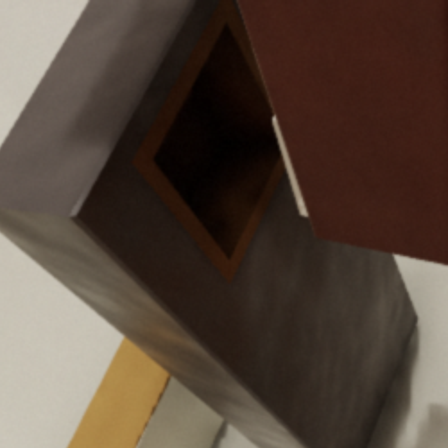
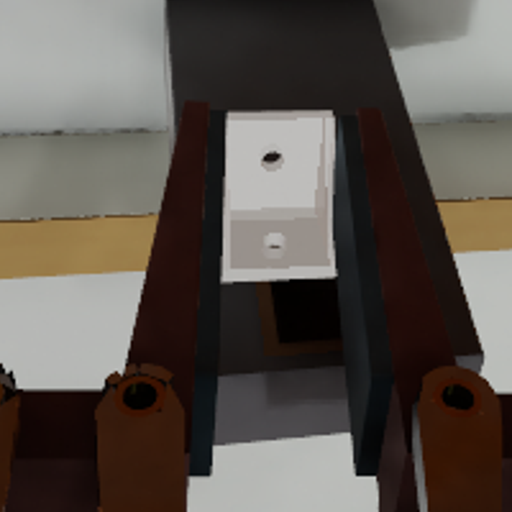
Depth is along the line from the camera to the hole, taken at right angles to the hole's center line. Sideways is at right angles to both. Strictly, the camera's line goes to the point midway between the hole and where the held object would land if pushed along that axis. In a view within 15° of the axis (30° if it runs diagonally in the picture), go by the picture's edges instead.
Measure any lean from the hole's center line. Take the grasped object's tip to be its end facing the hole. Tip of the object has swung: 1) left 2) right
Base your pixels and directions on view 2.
2
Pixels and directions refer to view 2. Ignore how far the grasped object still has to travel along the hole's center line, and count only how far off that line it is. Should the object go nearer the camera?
Yes
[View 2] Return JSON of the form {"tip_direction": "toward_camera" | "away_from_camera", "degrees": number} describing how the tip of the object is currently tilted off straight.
{"tip_direction": "toward_camera", "degrees": 10.6}
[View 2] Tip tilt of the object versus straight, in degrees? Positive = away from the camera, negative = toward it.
-10.6°
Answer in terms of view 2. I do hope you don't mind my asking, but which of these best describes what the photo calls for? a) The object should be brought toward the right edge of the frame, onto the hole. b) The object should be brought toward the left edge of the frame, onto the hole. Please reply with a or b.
a
